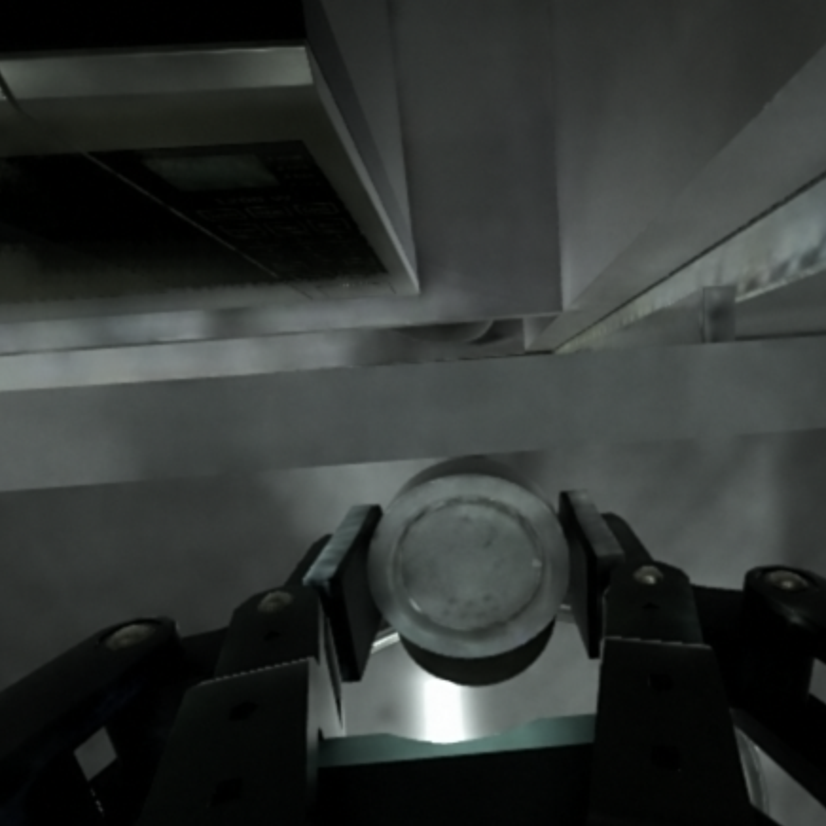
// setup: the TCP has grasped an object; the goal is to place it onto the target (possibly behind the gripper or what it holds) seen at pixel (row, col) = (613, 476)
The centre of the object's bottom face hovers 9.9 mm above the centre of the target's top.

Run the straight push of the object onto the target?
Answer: No. Swing the object's back end 8° toward the viewer, pivoting on its leading end. Move the object 1.1 mm to the right and 20.4 mm away from the viewer. Then slide it straight on.
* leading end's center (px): [471, 545]
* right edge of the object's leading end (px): [561, 545]
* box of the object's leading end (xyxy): [379, 458, 561, 624]
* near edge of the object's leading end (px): [471, 457]
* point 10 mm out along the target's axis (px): [476, 631]
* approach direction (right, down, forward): [-0.07, -0.18, 0.98]
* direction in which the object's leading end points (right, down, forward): [-0.05, -0.32, 0.95]
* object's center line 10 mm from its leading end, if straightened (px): [471, 559]
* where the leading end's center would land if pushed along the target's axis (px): [471, 534]
